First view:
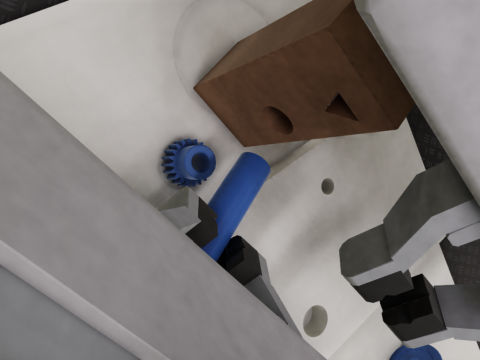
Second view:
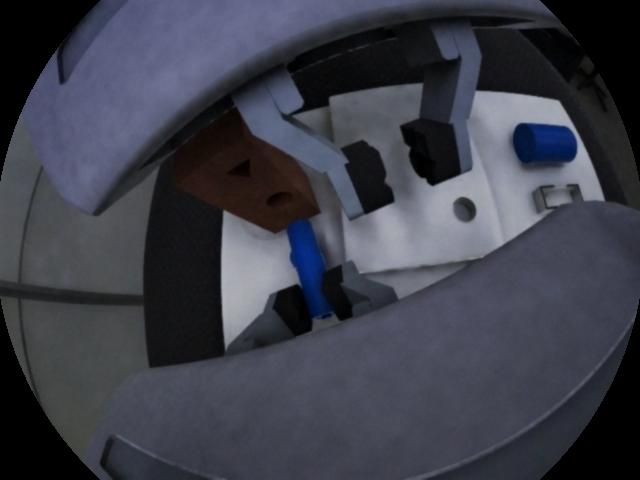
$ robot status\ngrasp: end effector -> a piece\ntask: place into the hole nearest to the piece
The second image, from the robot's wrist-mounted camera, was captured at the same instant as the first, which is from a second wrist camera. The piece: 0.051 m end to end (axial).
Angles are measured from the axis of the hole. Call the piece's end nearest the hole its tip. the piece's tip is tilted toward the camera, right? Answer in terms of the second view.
no
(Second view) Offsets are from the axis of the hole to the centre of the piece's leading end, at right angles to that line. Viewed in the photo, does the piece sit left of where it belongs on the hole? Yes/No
No
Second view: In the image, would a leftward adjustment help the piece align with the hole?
Yes
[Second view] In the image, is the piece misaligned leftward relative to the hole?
No
